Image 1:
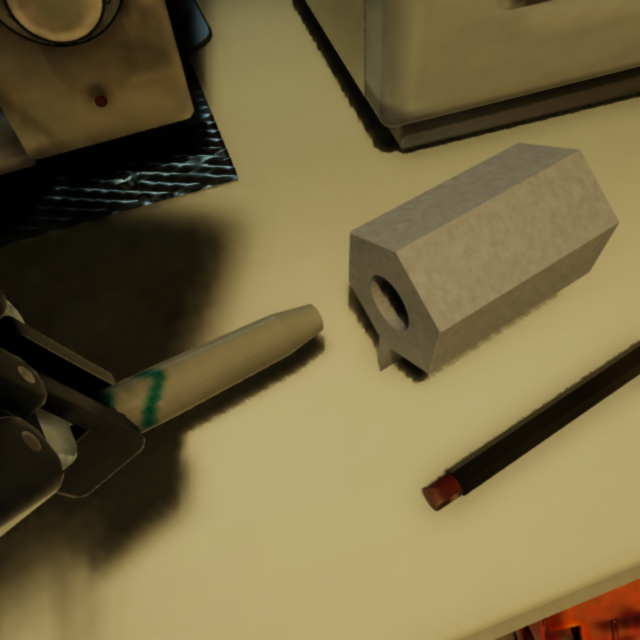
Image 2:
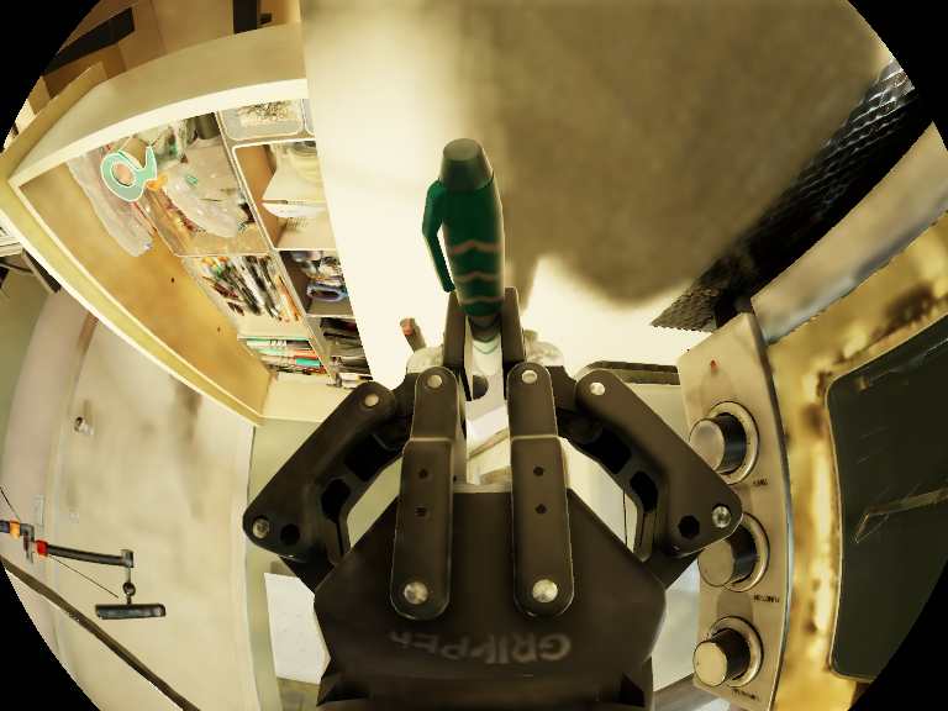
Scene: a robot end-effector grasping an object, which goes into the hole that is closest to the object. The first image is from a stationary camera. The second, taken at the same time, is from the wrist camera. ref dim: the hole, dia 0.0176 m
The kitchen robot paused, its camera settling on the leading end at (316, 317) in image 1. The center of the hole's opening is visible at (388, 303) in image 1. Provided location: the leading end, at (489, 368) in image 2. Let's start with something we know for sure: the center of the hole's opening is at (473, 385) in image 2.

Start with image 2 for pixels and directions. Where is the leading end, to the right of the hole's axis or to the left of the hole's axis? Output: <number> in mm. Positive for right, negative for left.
11
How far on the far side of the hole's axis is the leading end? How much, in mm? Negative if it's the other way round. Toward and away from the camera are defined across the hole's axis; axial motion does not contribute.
2
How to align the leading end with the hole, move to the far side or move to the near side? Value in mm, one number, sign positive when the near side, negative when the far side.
2
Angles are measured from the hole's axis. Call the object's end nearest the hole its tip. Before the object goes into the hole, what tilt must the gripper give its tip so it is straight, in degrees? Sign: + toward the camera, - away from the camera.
+5°
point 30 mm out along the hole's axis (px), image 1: (297, 356)
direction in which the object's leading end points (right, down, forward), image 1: [0.85, -0.42, 0.34]
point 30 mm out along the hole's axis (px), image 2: (468, 367)
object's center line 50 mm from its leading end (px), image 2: (485, 334)
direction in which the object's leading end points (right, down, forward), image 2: [0.08, 0.32, 0.94]
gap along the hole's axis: 18 mm
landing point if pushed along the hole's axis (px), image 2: (491, 379)
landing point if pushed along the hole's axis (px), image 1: (366, 288)
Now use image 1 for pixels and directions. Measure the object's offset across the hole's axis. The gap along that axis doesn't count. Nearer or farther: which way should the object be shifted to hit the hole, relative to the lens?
Nearer
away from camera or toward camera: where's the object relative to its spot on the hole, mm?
away from camera, 9 mm
